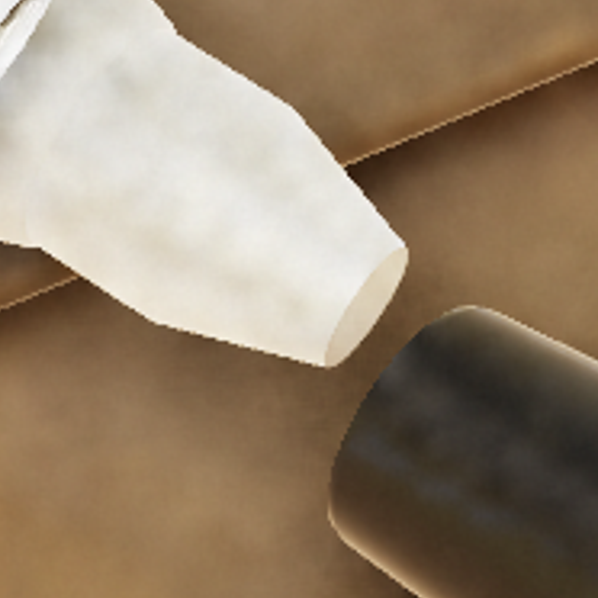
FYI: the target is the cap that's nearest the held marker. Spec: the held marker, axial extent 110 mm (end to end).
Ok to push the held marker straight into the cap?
No. Swing the held marker's back end 11 deg away from the camera, pivoting on its leading end. Move the held marker 4.2 mm down in the image and 2.9 mm away from the camera. Then push it straight in.
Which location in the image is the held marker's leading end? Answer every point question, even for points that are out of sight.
(366, 307)
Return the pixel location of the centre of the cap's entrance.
(414, 424)
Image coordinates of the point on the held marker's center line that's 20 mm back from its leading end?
(81, 125)
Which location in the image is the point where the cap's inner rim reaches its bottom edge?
(344, 534)
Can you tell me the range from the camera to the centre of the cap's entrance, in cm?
24.0 cm
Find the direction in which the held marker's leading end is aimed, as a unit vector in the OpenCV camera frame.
[0.77, 0.55, -0.32]
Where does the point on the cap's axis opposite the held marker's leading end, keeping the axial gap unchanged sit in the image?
(344, 381)
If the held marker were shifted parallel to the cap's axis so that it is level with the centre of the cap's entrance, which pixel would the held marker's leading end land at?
(437, 350)
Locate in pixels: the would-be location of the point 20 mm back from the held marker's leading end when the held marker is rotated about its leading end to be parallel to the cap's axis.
(97, 146)
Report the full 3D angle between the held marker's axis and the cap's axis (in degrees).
11 deg
